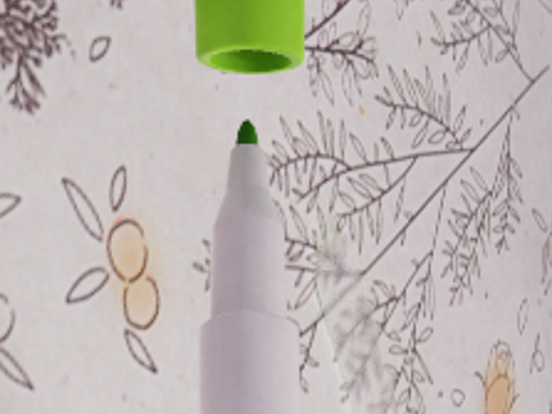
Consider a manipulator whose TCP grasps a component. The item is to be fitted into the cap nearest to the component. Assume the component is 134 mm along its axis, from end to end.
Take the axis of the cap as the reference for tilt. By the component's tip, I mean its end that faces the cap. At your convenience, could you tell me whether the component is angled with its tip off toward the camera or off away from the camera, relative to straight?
Away
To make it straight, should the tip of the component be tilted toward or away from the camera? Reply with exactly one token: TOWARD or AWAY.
TOWARD
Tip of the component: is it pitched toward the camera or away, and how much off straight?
Away, 19°
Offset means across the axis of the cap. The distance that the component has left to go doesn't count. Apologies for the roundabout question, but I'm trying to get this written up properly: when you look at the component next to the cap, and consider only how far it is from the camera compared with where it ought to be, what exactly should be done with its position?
Move it closer to the camera
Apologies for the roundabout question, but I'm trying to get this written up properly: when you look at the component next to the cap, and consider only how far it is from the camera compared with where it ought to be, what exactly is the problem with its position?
It's too far from the camera
